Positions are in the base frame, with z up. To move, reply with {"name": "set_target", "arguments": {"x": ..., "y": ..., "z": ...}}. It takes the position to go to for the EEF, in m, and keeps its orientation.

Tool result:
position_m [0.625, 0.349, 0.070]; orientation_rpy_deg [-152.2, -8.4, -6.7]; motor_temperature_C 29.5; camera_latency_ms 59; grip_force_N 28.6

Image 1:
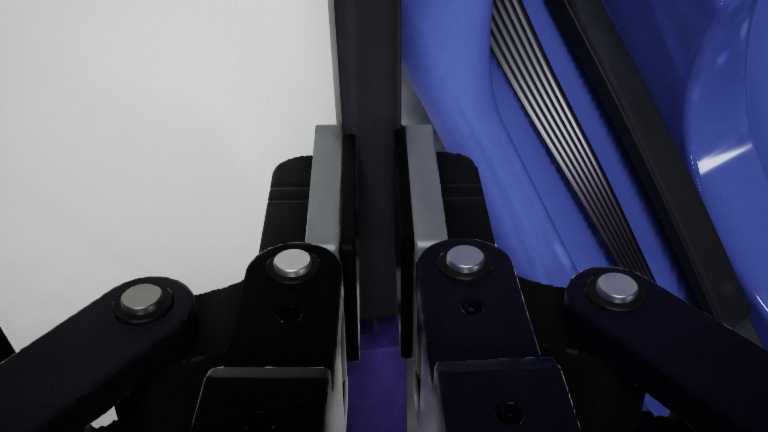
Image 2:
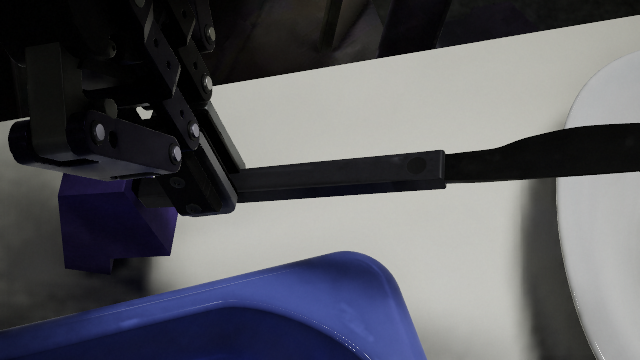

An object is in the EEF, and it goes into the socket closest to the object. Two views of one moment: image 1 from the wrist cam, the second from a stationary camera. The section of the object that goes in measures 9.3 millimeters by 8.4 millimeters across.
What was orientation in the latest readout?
[-152.2, -8.4, -6.7]
